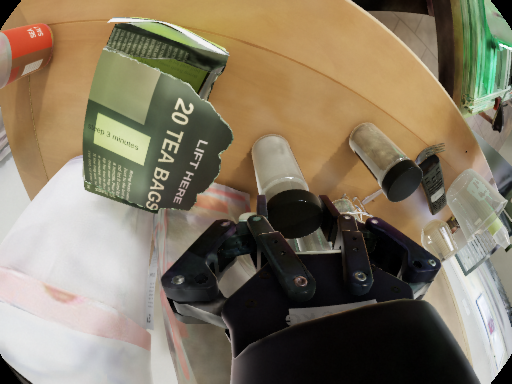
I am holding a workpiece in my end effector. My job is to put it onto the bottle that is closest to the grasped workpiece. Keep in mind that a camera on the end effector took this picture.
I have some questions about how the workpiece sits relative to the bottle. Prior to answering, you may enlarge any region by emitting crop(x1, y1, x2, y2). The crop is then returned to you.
crop(240, 140, 340, 240)
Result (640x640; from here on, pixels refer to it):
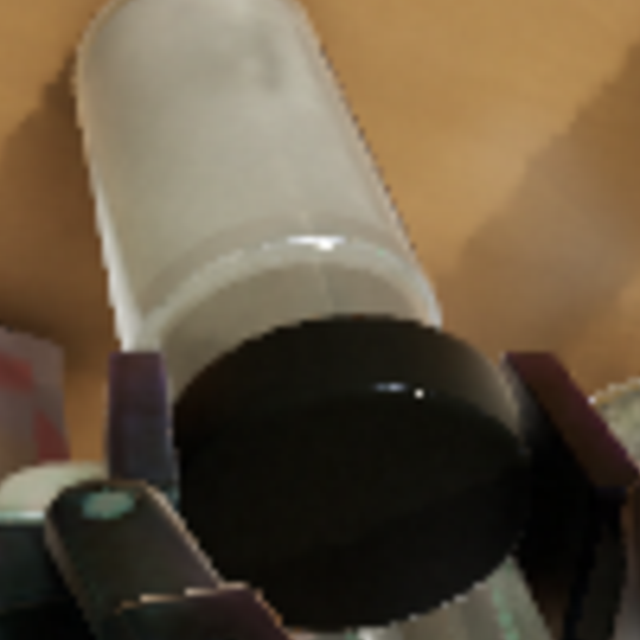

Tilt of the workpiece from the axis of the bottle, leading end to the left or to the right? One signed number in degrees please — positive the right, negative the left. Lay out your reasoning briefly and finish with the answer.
Leading end at (340, 450)
10 mm back along its center line: (348, 511)
If it were straight, that would be at (359, 512)
The difference has a component of 10.3 px to the left
At about 8.38 px/mm, that's 10.3 / 8.38 = 1.2 mm
Its tail end leans asin(1.2 / 10) = 7° that way, so its leading end points to the right
=> +7
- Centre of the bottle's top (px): (289, 369)
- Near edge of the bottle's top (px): (252, 255)
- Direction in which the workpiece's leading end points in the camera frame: [0.03, -0.67, 0.75]
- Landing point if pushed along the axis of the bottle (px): (312, 362)
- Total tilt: 8 deg
